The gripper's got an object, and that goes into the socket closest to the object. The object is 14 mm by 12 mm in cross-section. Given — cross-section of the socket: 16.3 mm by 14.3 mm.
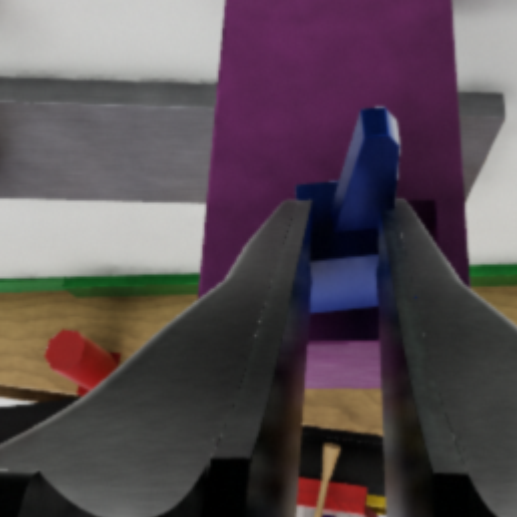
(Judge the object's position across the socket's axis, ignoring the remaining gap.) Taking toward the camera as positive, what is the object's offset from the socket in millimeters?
4.7 mm
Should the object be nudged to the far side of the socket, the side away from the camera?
Yes
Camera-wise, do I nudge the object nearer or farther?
farther
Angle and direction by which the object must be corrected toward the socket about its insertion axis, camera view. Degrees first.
6° clockwise
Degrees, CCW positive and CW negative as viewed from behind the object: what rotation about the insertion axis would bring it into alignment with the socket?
-6°
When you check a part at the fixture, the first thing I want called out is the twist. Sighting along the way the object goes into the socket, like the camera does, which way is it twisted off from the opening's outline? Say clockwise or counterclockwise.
counterclockwise
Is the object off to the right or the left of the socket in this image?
The left
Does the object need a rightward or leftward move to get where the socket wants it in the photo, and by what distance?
Rightward, 8.4 mm
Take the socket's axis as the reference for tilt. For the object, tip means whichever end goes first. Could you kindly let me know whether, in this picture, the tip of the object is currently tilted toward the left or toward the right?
The tip is tilted toward the left.
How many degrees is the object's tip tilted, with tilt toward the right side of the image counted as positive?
-4°
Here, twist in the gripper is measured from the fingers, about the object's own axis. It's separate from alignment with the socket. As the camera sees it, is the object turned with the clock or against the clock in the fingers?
against
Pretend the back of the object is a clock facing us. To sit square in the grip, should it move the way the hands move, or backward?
It should move the way the hands move, 7°.
